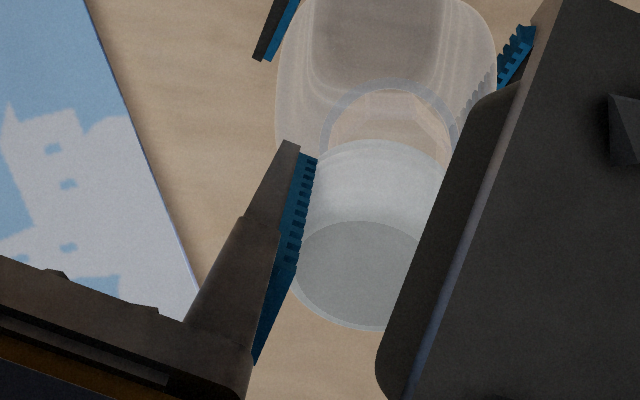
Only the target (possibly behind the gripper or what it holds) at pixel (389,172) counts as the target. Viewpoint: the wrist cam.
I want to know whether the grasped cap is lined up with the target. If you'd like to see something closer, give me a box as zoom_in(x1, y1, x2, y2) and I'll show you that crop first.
zoom_in(250, 40, 560, 350)
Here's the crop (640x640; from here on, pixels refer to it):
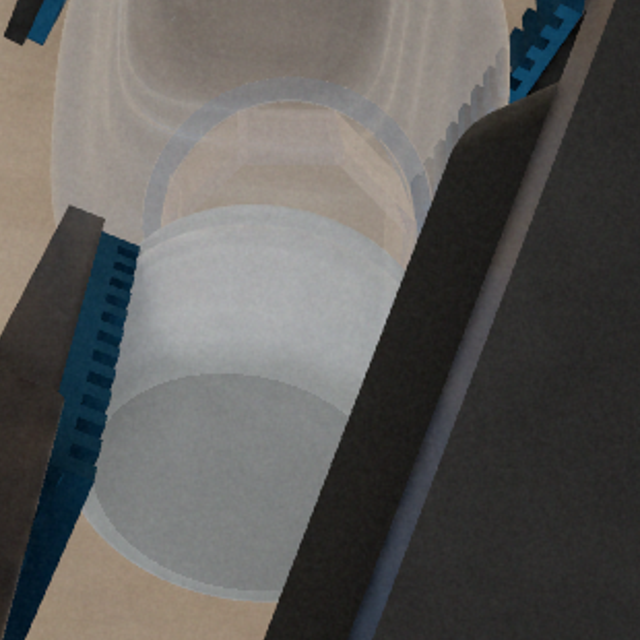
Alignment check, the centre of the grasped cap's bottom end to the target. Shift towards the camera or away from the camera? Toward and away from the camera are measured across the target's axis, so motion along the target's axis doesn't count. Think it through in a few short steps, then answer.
Leading end at (267, 331), target at (288, 272)
Gap along the axis ≈ 10.5 mm
Pushed straight on, it lands at (265, 294)
Its miss has a component of 20.0 px away from the camera
Scale that way ≈ 9.18 px/mm
Offset = 20.0 / 9.18 = 2.2 mm
Answer: towards
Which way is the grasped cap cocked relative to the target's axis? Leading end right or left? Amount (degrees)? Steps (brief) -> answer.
Leading end at (267, 331)
20 mm back along its center line: (241, 474)
If it were straight, that would be at (272, 416)
The difference has a component of 35.7 px left
At about 11.62 px/mm, that's 35.7 / 11.62 = 3.1 mm
Its rear end leans asin(3.1 / 20) = 9° that way, so its leading end points right
Answer: right, 9°
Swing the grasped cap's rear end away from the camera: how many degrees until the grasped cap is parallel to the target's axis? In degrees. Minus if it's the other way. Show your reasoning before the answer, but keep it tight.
If it were straight, the grasped cap would be seen about 21° from end-on
It's seen about 39° from end-on
Its rear end leans 39 - 21 = 18° away from the camera, so its leading end points towards the camera
Answer: -18
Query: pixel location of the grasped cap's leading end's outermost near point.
(247, 195)
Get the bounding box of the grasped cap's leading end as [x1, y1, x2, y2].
[107, 195, 432, 451]
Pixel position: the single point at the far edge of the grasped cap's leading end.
(285, 451)
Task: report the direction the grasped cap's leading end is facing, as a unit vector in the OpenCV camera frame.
[0.17, -0.62, 0.76]
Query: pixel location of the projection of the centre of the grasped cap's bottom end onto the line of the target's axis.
(292, 308)
